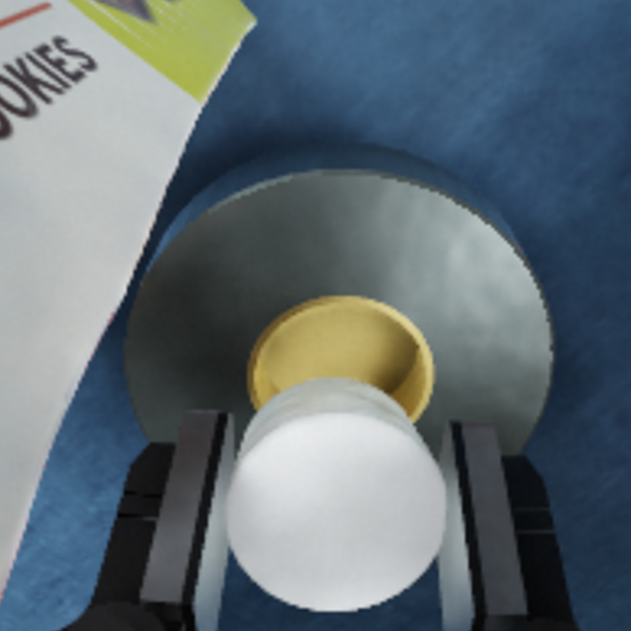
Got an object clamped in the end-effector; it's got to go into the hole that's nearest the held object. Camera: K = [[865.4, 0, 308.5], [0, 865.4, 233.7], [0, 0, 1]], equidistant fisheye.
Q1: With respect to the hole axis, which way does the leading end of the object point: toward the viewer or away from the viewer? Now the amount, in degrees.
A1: 14.6° away
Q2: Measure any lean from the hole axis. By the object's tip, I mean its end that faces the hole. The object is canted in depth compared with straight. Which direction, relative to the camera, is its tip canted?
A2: Away from the camera
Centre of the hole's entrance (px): (340, 379)
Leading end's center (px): (330, 460)
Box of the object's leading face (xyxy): [240, 375, 418, 539]
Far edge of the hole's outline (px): (343, 449)
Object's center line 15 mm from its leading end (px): (334, 496)
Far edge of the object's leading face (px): (334, 539)
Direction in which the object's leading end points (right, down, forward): [-0.02, -0.13, 0.99]
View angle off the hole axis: 31.5°
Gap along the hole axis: 27.1 mm
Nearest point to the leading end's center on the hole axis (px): (344, 461)
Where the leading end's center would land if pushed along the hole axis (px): (328, 379)
